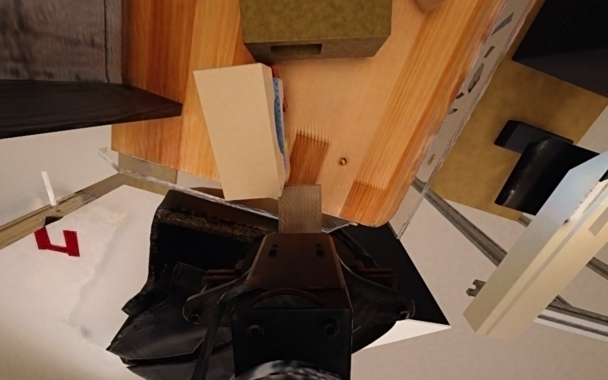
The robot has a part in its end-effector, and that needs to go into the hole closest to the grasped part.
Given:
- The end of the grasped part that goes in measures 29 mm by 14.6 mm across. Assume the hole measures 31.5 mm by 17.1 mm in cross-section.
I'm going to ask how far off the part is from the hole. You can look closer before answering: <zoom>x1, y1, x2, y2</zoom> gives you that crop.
<zoom>150, 30, 420, 300</zoom>
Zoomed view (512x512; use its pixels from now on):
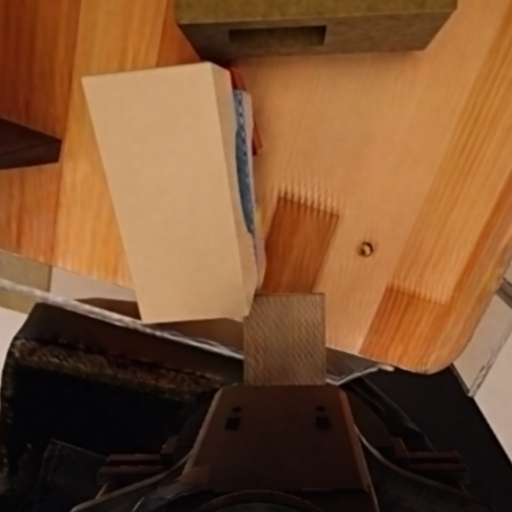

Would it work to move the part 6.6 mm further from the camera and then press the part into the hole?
Not yet. That move goes the wrong way. Tilt the part's tail end 9 degrees further from the camera, pivoting on its leading end. Shift the part 6.6 mm nearer to the camera. Then slide it straight in.

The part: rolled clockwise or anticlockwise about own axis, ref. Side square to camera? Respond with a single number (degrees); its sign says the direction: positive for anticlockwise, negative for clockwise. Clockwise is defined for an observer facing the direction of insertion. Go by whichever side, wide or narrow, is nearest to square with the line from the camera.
1

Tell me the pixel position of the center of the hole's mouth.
[275, 38]

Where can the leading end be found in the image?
[284, 293]

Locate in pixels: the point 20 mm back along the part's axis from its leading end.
[285, 347]

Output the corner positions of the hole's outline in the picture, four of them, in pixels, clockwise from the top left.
[220, 30], [326, 25], [323, 45], [229, 49]

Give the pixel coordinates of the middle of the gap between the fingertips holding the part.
[285, 413]

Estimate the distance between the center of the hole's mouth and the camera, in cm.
16.5 cm

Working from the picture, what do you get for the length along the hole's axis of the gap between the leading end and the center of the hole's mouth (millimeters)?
83.1 mm

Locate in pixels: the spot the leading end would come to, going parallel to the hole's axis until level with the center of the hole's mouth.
[275, 45]

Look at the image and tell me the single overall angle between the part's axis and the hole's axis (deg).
9 degrees
